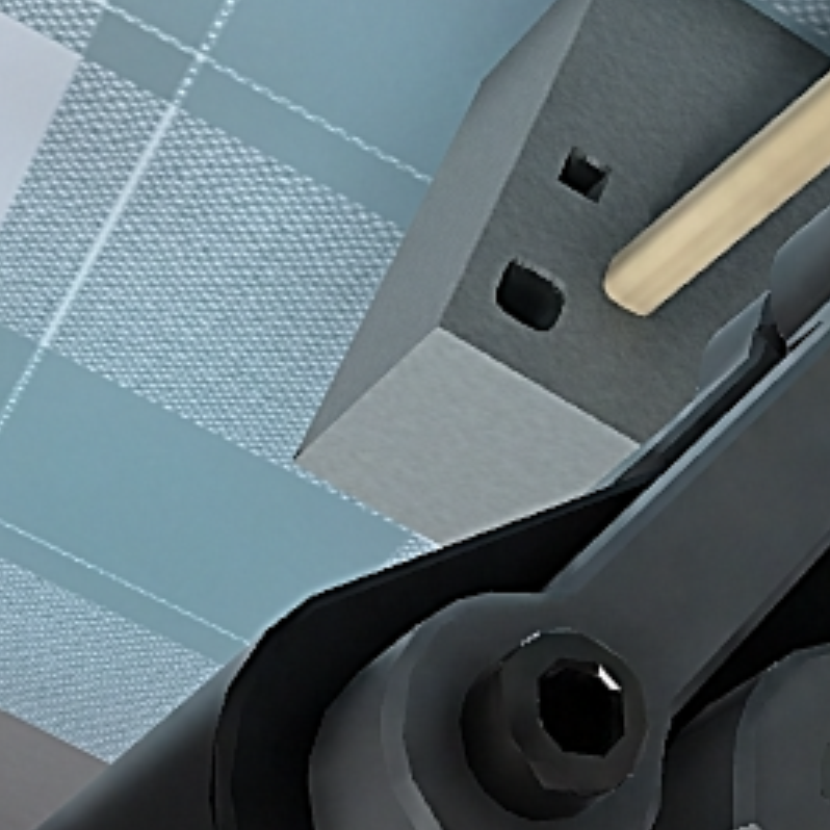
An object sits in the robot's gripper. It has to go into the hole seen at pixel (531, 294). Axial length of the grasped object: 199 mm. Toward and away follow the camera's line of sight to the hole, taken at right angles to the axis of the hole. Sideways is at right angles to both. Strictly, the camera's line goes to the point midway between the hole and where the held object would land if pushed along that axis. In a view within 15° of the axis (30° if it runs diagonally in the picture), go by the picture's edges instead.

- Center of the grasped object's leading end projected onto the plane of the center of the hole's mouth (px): [622, 292]
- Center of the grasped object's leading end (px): [629, 287]
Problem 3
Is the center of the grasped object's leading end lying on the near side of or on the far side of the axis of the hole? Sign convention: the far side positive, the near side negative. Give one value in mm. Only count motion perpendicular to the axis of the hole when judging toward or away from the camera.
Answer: 8.1
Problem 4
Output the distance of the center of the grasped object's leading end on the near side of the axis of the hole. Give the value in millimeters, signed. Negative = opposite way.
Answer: -8.1
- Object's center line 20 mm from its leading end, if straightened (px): [730, 201]
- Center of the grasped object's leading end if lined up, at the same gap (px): [538, 288]
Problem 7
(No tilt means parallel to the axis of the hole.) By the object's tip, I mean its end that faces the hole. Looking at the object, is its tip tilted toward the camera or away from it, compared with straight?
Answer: toward
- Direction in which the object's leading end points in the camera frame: [-0.57, 0.48, 0.66]
